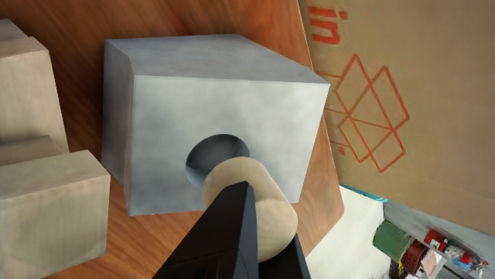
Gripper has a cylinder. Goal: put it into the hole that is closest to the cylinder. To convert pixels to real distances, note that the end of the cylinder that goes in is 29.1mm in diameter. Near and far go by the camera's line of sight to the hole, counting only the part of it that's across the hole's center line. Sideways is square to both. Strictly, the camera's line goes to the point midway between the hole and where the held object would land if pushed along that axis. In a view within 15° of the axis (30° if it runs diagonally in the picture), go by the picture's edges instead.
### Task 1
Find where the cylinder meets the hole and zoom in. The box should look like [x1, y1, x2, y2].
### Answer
[140, 90, 310, 260]
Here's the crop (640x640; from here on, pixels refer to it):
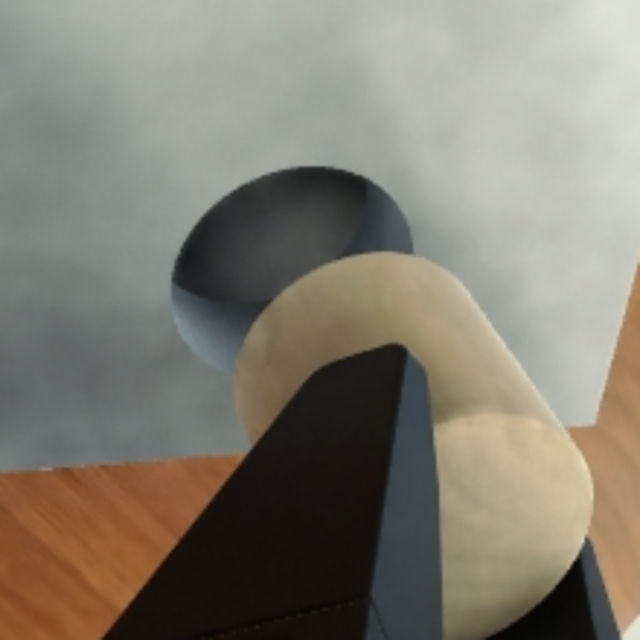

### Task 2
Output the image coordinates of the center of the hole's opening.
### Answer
(295, 277)

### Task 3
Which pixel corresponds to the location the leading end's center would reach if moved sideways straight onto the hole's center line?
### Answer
(339, 361)

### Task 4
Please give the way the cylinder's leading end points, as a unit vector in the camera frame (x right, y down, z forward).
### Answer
[-0.34, -0.47, 0.81]

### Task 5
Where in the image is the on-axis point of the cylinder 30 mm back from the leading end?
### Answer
(459, 540)

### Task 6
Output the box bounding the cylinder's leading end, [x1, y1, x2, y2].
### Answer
[232, 249, 479, 468]

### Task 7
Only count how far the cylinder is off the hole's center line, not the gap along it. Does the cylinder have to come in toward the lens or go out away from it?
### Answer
in

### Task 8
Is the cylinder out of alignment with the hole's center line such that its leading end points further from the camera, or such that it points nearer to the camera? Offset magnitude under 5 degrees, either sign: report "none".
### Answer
none

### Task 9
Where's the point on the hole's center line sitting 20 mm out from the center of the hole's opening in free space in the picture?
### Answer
(345, 373)

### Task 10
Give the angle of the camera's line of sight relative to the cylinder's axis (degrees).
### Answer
40 degrees

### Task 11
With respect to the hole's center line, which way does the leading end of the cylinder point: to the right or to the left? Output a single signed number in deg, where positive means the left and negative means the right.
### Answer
1

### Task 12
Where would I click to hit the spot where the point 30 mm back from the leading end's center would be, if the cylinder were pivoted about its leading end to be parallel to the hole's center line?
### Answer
(456, 542)

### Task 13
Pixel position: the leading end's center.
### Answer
(358, 363)

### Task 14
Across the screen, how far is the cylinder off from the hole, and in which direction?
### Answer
1.8 mm to the right

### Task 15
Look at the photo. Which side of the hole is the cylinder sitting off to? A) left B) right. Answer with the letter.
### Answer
B
